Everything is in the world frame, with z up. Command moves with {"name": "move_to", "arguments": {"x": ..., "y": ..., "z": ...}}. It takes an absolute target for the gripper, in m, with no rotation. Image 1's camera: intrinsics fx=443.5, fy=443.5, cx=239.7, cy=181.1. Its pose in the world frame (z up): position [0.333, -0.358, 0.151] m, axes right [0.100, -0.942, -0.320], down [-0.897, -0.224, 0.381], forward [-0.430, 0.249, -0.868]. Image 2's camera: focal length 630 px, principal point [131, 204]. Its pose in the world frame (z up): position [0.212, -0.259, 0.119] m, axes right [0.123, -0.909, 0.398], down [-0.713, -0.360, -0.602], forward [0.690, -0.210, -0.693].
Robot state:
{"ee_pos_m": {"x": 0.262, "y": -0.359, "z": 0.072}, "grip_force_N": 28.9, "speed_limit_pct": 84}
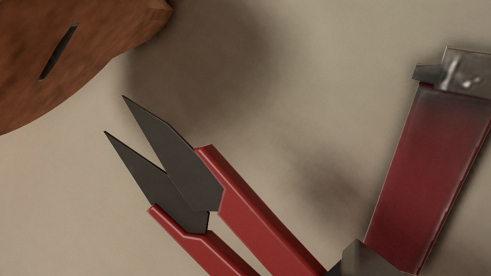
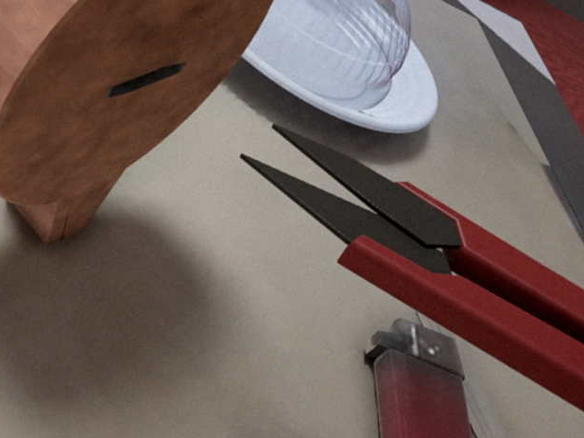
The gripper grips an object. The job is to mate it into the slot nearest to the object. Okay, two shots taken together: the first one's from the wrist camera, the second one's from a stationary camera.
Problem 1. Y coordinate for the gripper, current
-0.359 m
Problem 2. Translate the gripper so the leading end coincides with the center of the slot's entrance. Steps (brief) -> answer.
Now at {"x": 0.262, "y": -0.359, "z": 0.072}
Move by {"x": 0.011, "y": 0.020, "z": -0.005}
x: 0.262 + 0.011 = 0.273
y: -0.359 + 0.020 = -0.339
z: 0.072 - 0.005 = 0.067
=> {"name": "move_to", "arguments": {"x": 0.273, "y": -0.339, "z": 0.067}}
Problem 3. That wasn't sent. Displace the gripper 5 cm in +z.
{"name": "move_to", "arguments": {"x": 0.262, "y": -0.359, "z": 0.122}}
